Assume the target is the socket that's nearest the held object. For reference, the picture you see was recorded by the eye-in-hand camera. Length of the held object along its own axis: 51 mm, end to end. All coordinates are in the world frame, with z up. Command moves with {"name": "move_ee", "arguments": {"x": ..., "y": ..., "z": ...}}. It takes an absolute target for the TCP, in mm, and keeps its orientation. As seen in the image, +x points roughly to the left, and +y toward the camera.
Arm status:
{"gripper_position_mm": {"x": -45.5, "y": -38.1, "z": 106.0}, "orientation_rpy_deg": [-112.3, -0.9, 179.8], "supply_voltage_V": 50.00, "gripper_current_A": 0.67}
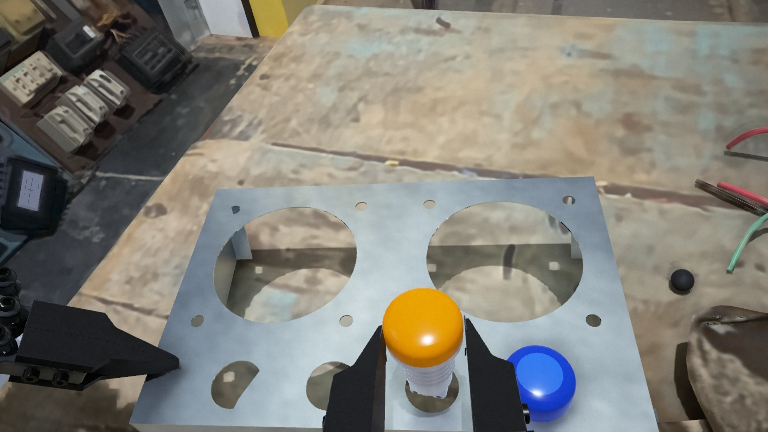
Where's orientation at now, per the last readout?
[-112.3, -0.9, 179.8]
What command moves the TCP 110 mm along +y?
{"name": "move_ee", "arguments": {"x": -45.5, "y": 71.9, "z": 106.0}}
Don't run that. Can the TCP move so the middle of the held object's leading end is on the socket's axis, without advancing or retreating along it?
{"name": "move_ee", "arguments": {"x": -45.8, "y": -38.3, "z": 106.0}}
